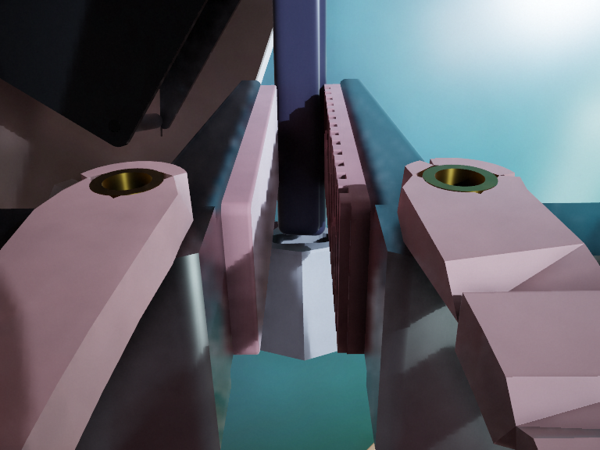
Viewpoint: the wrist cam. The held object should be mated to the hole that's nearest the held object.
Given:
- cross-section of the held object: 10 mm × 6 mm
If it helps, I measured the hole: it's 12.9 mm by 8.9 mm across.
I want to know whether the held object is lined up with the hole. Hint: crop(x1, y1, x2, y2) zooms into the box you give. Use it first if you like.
crop(200, 80, 420, 300)
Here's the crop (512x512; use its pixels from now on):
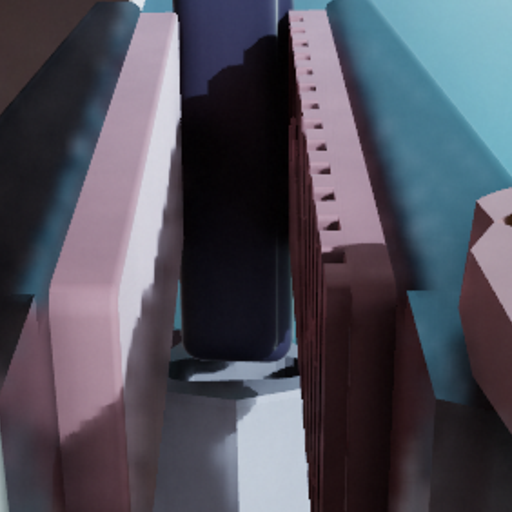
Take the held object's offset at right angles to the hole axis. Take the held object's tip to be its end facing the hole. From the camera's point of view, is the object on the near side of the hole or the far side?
The near side.
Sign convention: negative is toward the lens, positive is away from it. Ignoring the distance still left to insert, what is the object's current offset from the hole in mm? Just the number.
-2
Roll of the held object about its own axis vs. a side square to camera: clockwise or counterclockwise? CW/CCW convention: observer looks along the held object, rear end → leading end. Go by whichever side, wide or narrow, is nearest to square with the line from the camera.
clockwise
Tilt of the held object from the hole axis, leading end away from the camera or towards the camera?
away
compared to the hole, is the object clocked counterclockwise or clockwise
clockwise
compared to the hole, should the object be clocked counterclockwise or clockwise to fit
counterclockwise
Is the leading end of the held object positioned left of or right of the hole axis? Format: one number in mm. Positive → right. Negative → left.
0
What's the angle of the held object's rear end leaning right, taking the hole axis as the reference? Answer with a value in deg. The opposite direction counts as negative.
1
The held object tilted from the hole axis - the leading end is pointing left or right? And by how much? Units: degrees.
left, 1°
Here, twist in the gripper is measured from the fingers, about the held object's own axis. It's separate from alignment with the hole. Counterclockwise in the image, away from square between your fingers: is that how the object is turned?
No
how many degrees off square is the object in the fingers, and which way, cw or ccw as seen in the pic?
7° cw
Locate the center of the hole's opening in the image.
(235, 367)
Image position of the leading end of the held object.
(238, 357)
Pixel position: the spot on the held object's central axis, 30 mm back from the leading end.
(233, 16)
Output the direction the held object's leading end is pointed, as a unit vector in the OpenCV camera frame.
[0.01, 0.96, 0.29]
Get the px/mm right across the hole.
10.8
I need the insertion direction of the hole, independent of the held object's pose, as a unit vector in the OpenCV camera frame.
[0.02, 0.98, 0.22]
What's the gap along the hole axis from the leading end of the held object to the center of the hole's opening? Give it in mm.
2 mm
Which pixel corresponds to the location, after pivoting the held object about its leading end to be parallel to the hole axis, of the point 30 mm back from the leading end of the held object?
(229, 16)
